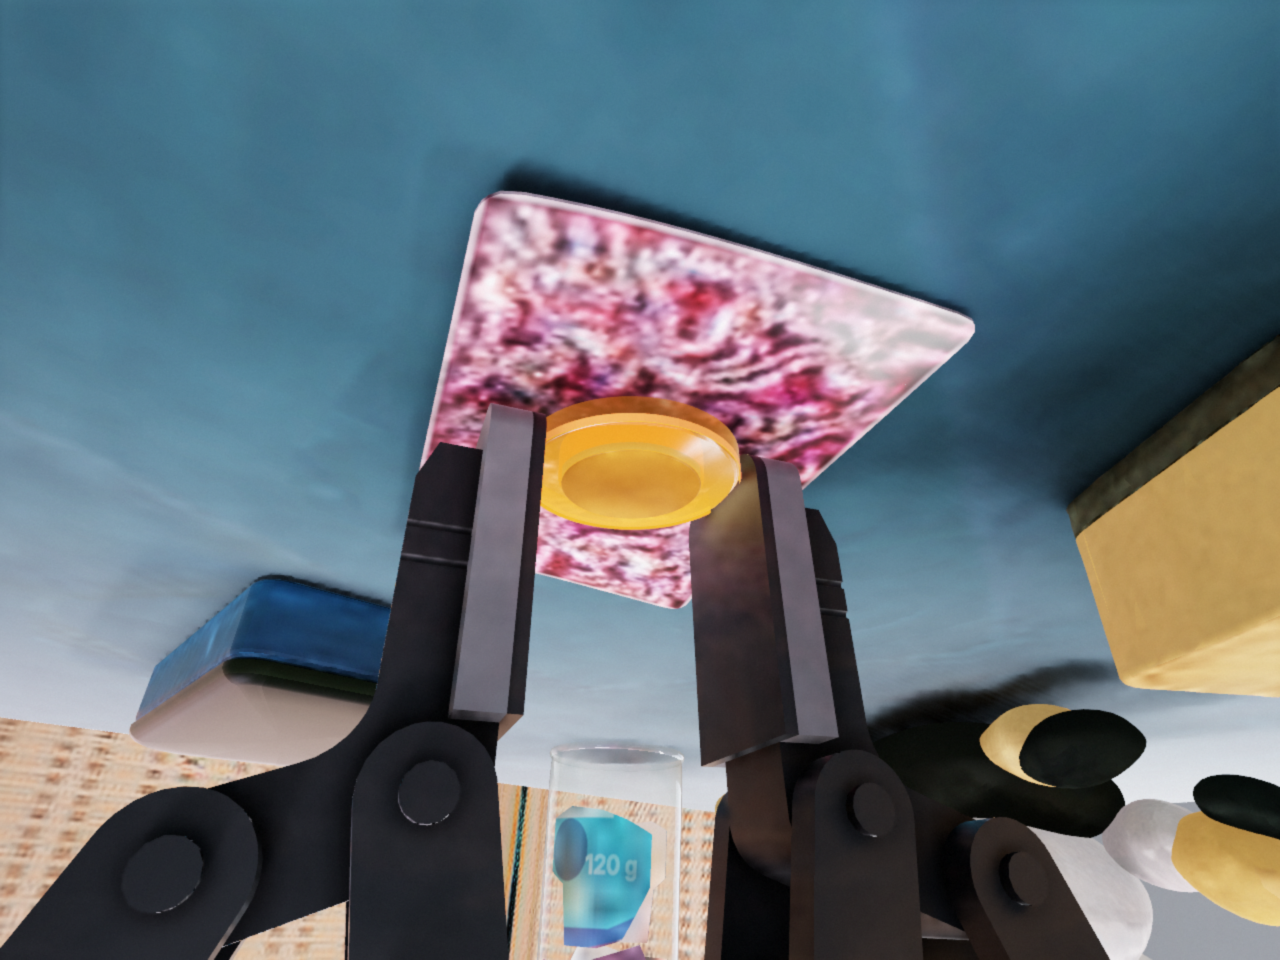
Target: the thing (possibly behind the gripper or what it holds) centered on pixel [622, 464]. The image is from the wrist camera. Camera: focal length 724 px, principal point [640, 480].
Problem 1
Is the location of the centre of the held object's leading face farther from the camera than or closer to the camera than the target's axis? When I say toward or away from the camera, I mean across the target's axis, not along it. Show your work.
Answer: Leading end at [631, 453], target at [622, 464]
Gap along the axis ≈ 3.4 mm
Pushed straight on, it lands at [632, 433]
Its miss has a component of 31.5 px closer to the camera
Scale that way ≈ 3.74 px/mm
Offset = 31.5 / 3.74 = 8.4 mm
=> Closer

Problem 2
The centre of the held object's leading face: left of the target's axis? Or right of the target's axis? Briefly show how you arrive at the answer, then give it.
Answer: Leading end at [631, 453], target at [622, 464]
Gap along the axis ≈ 3.4 mm
Pushed straight on, it lands at [632, 433]
Its miss has a component of 8.7 px right
Scale that way ≈ 6.89 px/mm
Offset = 8.7 / 6.89 = 1.3 mm
=> Right

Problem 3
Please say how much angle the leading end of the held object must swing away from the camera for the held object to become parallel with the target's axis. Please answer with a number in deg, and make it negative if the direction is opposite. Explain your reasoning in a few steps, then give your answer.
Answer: Leading end at [631, 453]
10 mm back along its center line: [631, 518]
If it were straight, that would be at [628, 518]
The difference has a component of 0.5 px farther from the camera
At about 3.52 px/mm, that's 0.5 / 3.52 = 0.1 mm
Its rear end leans asin(0.1 / 10) = 1° that way, so its leading end points closer to the camera
=> 1

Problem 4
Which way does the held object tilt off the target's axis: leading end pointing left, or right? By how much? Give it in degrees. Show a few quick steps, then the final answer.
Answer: Leading end at [631, 453]
10 mm back along its center line: [631, 518]
If it were straight, that would be at [628, 518]
The difference has a component of 2.7 px right
At about 7.64 px/mm, that's 2.7 / 7.64 = 0.4 mm
Its rear end leans asin(0.4 / 10) = 2° that way, so its leading end points left
=> 2° left

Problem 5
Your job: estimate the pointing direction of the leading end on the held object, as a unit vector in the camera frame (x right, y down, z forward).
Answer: [0.00, -0.87, 0.49]

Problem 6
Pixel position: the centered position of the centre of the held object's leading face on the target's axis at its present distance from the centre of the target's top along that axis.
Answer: [621, 483]

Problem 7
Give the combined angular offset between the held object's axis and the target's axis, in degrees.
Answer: 2
